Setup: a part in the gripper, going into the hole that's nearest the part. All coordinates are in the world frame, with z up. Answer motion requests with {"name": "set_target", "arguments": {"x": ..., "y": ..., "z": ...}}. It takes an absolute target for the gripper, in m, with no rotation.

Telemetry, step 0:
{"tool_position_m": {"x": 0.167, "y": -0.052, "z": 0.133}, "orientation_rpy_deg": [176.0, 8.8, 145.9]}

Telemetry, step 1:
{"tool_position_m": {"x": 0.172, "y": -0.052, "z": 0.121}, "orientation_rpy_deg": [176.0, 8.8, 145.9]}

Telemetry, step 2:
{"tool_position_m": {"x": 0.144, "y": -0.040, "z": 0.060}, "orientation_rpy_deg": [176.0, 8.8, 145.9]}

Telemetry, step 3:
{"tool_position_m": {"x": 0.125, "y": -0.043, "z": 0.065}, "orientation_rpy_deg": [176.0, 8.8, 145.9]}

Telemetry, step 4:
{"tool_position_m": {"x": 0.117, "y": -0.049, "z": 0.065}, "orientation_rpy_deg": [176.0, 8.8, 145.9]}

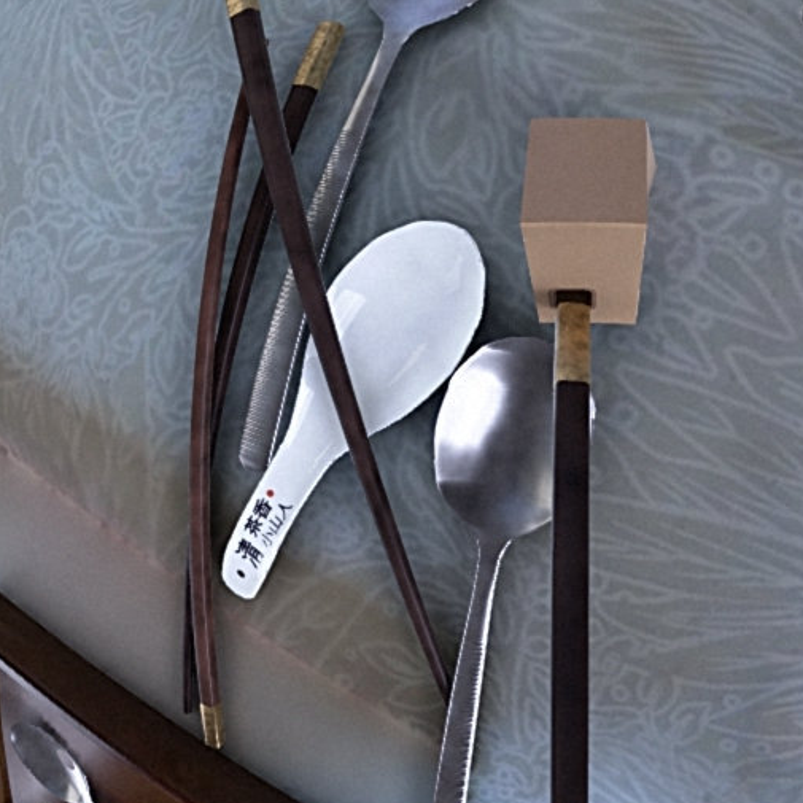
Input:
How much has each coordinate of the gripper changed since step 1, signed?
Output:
{"x": -0.055, "y": 0.003, "z": -0.056}

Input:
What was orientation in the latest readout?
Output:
[176.0, 8.8, 145.9]

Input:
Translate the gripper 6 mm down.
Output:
{"name": "set_target", "arguments": {"x": 0.117, "y": -0.049, "z": 0.059}}
